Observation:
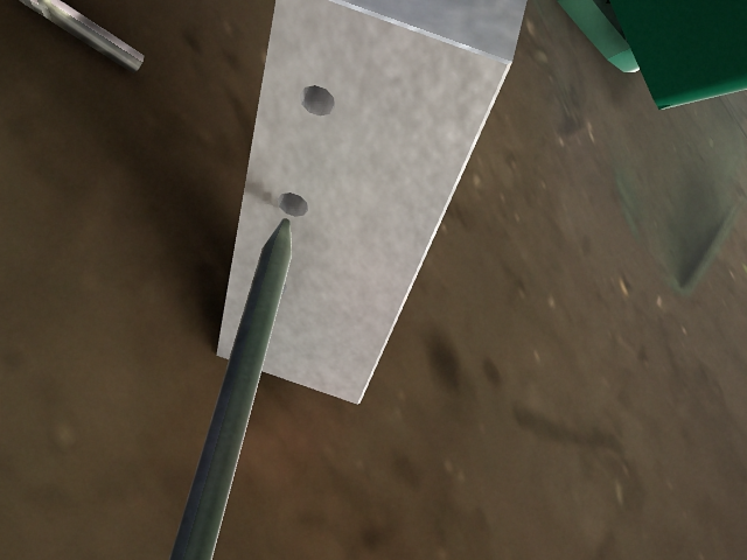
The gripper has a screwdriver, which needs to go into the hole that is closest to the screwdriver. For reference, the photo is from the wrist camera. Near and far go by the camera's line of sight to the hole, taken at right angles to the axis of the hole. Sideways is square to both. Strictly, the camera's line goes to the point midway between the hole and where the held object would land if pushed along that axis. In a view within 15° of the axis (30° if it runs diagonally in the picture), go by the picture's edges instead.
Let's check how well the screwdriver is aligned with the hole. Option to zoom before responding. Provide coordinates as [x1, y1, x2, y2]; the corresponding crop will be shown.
[200, 150, 390, 340]
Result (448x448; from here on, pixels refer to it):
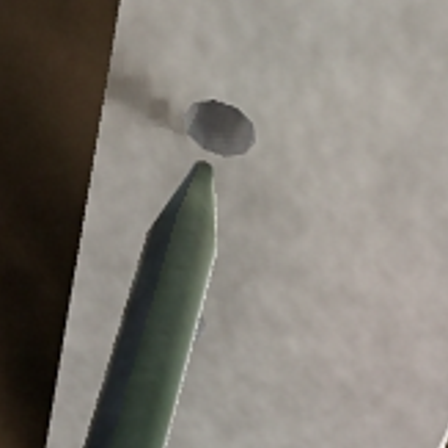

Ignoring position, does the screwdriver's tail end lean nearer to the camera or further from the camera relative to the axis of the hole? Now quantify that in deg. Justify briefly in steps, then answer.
If it were straight, the screwdriver would be seen about 49° from end-on
It's seen about 44° from end-on
Its tail end leans 49 - 44 = 5° nearer to the camera, so its leading end points further from the camera
Final answer: nearer, 5°

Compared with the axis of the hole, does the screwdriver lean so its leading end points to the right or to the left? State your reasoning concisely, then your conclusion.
Leading end at [202, 169]
20 mm back along its center line: [155, 336]
If it were straight, that would be at [126, 340]
The difference has a component of 24.4 px to the right
At about 12.55 px/mm, that's 24.4 / 12.55 = 1.9 mm
Its tail end leans asin(1.9 / 20) = 5° that way, so its leading end points to the left
Final answer: left

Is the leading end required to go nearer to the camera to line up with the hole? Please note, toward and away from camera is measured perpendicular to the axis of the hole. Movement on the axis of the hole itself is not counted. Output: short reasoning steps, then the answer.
Leading end at [202, 169], hole at [219, 128]
Gap along the axis ≈ 2.9 mm
Pushed straight in, it lands at [212, 146]
Its miss has a component of 19.0 px further from the camera
Scale that way ≈ 7.74 px/mm
Offset = 19.0 / 7.74 = 2.5 mm
Final answer: yes

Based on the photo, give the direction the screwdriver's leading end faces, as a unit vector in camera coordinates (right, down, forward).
[0.12, -0.71, 0.69]

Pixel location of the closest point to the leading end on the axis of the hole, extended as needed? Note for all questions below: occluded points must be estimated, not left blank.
[209, 151]
